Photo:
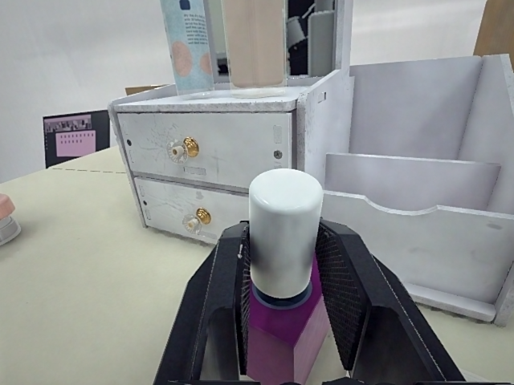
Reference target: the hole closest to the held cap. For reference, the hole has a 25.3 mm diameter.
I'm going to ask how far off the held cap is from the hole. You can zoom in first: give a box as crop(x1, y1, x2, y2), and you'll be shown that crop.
crop(110, 85, 410, 385)
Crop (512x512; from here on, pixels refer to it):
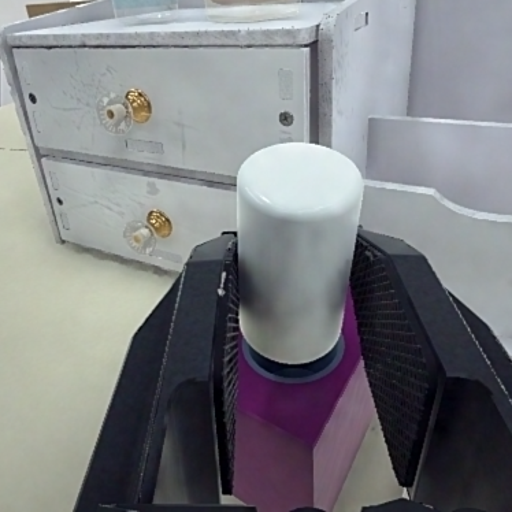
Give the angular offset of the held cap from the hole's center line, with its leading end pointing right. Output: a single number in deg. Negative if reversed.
-4
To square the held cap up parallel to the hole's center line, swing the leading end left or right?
Right
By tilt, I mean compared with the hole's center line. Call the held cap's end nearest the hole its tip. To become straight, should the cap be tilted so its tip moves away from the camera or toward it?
It should be tilted so its tip moves toward the camera.
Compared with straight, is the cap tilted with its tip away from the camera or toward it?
It's tilted with its tip away from the camera.
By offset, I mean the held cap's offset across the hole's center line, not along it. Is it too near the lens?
Yes
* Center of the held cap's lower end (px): (289, 318)
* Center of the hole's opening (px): (292, 340)
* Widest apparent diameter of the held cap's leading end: 102 px
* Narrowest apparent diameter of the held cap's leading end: 85 px
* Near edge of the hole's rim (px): (294, 378)
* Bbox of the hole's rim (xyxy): [247, 309, 338, 378]
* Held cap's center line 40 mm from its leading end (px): (299, 182)
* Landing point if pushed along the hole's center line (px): (292, 375)
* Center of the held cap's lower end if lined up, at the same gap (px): (290, 286)
